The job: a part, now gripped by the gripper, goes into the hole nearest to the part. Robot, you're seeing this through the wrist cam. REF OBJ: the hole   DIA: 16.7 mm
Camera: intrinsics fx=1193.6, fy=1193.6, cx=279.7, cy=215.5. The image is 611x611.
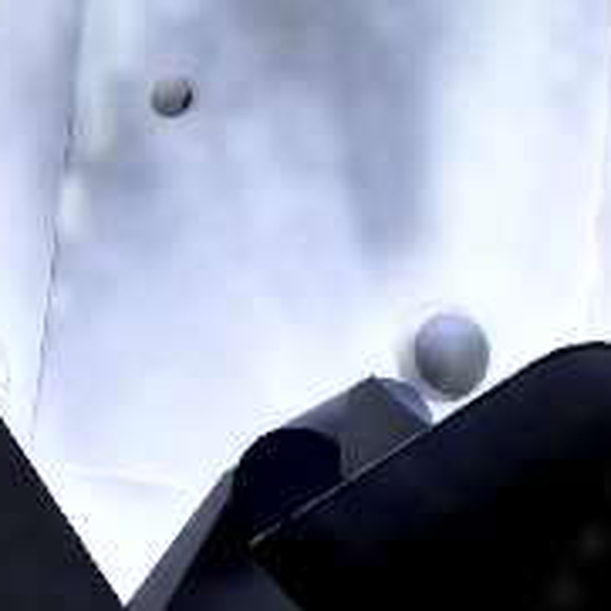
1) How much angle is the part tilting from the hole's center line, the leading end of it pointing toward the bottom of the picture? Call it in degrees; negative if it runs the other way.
-4
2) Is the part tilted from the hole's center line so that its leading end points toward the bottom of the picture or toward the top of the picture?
Up
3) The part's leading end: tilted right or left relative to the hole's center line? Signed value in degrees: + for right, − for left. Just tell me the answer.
-4
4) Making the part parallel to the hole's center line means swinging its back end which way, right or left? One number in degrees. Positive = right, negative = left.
-4
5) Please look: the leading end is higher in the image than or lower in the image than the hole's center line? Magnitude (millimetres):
Lower, 10.6 mm
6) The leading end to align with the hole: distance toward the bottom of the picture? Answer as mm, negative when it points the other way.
-10.6
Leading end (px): (383, 428)
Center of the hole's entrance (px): (441, 354)
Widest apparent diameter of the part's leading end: 106 px
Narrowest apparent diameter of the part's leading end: 100 px
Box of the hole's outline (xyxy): [395, 307, 488, 402]
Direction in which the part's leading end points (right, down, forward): [0.29, 0.01, 0.96]
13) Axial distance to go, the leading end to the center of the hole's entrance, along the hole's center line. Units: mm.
Can't tell exactly from nearly end-on: probably 15 to 38 mm. A side view would help.
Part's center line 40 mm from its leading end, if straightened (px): (294, 456)
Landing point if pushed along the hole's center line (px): (430, 414)
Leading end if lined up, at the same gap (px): (396, 359)
